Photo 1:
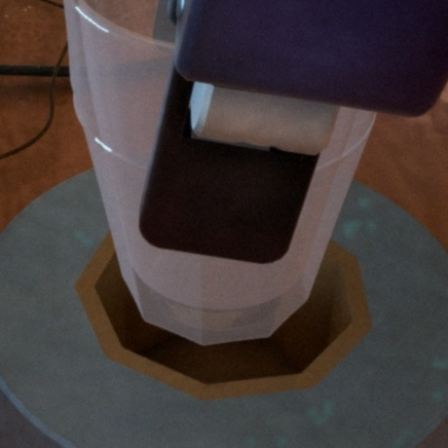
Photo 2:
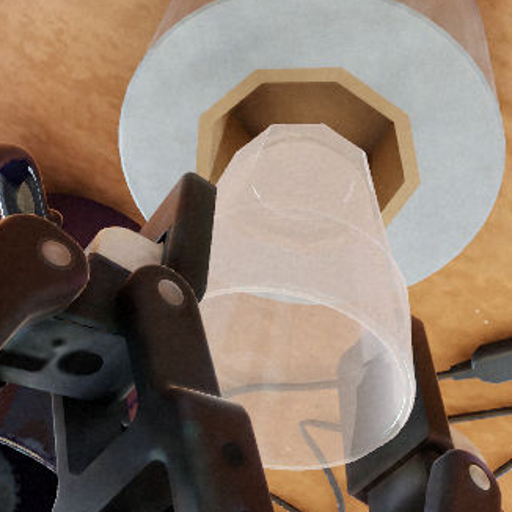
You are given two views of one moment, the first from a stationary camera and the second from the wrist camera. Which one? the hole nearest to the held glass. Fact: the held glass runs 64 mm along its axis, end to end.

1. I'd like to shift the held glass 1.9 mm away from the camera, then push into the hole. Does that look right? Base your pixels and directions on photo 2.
Not yet. That move goes the wrong way. Shift the held glass 1.9 mm towards the camera. Then guide it straight in.
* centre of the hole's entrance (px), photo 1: x=224, y=288
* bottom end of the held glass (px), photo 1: x=216, y=281
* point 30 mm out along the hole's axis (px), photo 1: x=234, y=157
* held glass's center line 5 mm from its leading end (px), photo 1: x=216, y=260
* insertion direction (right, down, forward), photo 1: [-0.02, 0.82, 0.57]
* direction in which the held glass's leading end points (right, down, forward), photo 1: [0.00, 0.81, 0.58]
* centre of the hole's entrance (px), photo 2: x=303, y=166
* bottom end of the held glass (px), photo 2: x=301, y=178
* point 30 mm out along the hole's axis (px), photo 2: x=291, y=245
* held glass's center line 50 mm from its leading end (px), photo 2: x=279, y=332
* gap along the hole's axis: 2.6 mm
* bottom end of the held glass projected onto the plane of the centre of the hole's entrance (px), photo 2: x=302, y=172
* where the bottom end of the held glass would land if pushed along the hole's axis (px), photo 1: x=215, y=291
